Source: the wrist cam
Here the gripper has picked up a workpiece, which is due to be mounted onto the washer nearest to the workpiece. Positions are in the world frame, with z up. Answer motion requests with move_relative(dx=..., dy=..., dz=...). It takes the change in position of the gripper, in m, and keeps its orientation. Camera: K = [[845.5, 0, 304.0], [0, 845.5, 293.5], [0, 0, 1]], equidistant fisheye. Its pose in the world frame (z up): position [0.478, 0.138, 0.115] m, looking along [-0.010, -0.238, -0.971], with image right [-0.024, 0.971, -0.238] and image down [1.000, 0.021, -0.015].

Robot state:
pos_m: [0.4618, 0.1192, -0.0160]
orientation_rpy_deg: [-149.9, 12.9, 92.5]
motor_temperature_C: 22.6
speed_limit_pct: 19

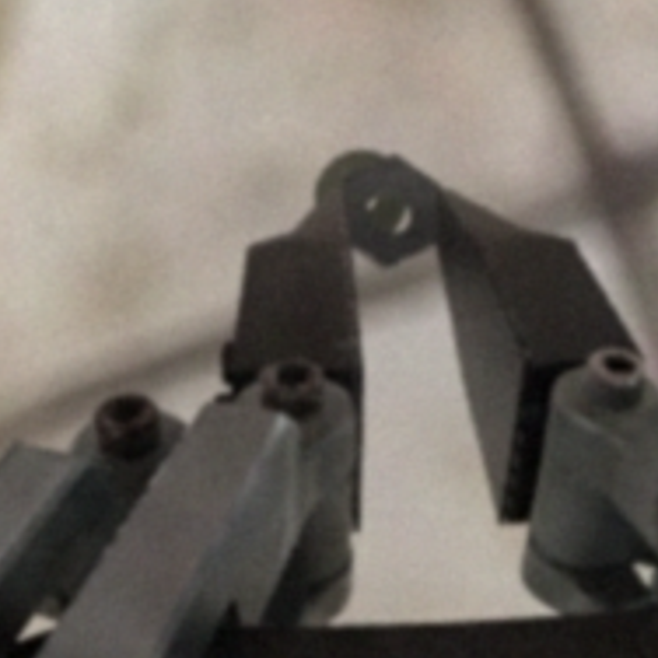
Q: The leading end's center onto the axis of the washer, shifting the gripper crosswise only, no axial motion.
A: move_relative(dx=-0.0041, dy=-0.0057, dz=0.0000)
